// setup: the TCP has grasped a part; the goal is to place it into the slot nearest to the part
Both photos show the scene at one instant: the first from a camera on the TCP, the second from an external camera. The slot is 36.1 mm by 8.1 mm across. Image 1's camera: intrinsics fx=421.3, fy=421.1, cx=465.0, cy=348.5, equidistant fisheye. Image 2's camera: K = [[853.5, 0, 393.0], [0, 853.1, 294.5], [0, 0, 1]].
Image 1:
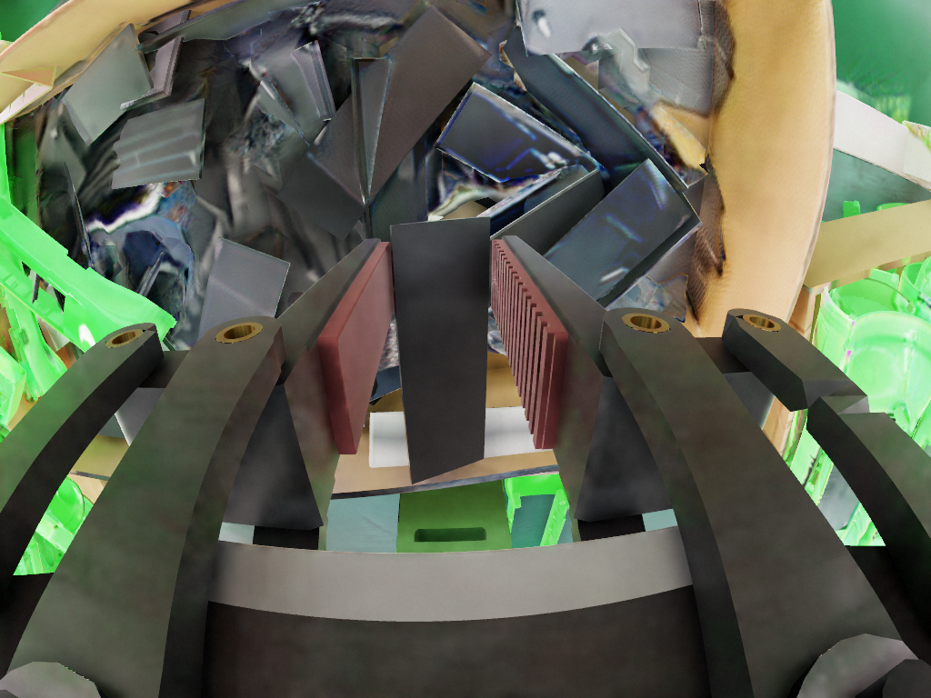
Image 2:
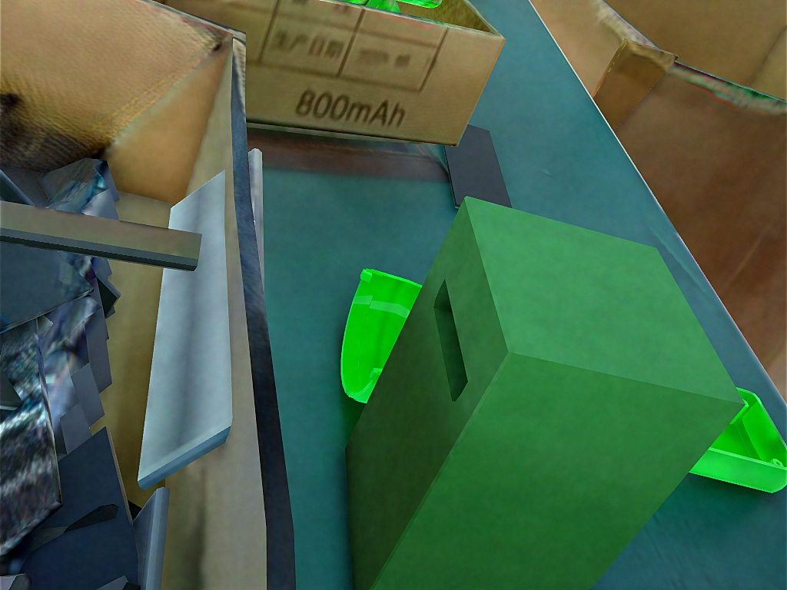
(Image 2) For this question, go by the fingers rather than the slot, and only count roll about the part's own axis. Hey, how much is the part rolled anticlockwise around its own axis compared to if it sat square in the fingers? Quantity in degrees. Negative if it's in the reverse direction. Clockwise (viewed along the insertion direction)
+25.4
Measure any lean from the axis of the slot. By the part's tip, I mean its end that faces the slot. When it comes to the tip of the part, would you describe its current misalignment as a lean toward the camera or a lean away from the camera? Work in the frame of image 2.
Toward
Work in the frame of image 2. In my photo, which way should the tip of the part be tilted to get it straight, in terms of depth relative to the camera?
Away from the camera
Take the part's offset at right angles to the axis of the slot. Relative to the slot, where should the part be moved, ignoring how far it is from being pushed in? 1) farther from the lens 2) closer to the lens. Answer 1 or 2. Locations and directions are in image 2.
1
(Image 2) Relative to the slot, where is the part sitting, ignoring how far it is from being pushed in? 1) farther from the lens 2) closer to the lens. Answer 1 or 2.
2
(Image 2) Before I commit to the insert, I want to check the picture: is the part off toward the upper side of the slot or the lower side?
It's off toward the upper side in the picture.
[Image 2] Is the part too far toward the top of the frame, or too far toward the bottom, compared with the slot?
Too far toward the top
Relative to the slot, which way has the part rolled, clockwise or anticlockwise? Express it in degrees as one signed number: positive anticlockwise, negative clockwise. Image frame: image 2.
+25.9
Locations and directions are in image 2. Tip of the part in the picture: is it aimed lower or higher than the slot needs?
higher
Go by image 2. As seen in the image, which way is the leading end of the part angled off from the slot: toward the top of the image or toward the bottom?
top
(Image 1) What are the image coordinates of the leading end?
[447, 469]
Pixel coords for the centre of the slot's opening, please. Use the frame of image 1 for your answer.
[450, 534]
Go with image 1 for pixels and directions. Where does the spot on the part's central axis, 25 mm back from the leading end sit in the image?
[445, 417]
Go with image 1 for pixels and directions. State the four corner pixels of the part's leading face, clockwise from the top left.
[408, 479], [480, 454], [484, 458], [411, 484]
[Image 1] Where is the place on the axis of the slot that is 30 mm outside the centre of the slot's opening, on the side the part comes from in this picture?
[449, 498]
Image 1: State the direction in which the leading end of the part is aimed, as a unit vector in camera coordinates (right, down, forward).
[0.00, 0.89, 0.45]
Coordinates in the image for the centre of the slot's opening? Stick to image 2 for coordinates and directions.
[448, 338]
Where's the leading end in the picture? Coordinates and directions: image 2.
[199, 252]
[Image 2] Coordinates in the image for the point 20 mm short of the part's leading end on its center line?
[97, 236]
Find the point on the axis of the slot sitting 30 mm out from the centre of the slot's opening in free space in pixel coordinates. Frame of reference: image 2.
[323, 311]
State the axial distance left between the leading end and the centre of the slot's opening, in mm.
59.0
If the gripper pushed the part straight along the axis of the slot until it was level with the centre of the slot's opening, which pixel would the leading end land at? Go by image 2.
[462, 313]
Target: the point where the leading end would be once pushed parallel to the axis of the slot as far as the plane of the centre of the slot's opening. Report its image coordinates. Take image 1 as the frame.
[450, 548]
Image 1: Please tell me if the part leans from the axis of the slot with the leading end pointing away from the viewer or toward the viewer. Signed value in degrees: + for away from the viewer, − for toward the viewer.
-5.0
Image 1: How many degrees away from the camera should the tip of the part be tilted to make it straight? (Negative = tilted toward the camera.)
5.0°
